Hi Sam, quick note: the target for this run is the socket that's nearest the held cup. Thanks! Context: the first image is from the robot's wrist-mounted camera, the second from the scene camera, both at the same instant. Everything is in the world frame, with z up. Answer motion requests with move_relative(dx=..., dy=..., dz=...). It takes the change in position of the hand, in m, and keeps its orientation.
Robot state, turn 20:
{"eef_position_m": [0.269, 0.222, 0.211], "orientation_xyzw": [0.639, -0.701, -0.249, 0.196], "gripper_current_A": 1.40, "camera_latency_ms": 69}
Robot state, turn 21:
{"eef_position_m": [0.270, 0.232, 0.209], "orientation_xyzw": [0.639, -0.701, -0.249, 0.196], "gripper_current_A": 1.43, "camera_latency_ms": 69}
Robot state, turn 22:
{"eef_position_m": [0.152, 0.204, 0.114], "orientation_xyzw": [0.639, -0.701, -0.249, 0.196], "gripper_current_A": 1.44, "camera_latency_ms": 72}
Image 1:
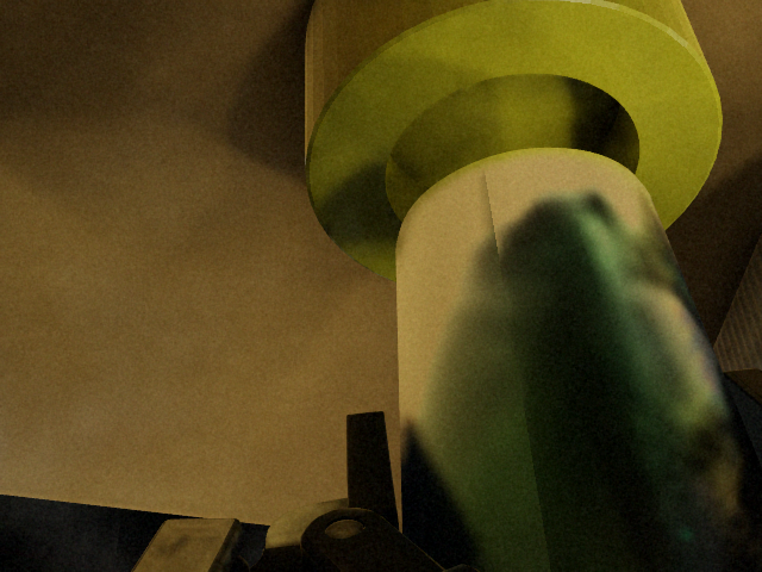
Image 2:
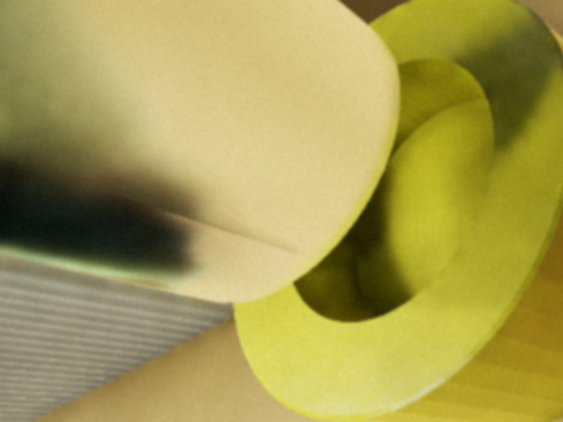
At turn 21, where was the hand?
[0.270, 0.232, 0.209]

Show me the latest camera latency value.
72 ms

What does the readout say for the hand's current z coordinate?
0.114 m

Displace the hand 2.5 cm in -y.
move_relative(dx=0.000, dy=-0.025, dz=0.000)
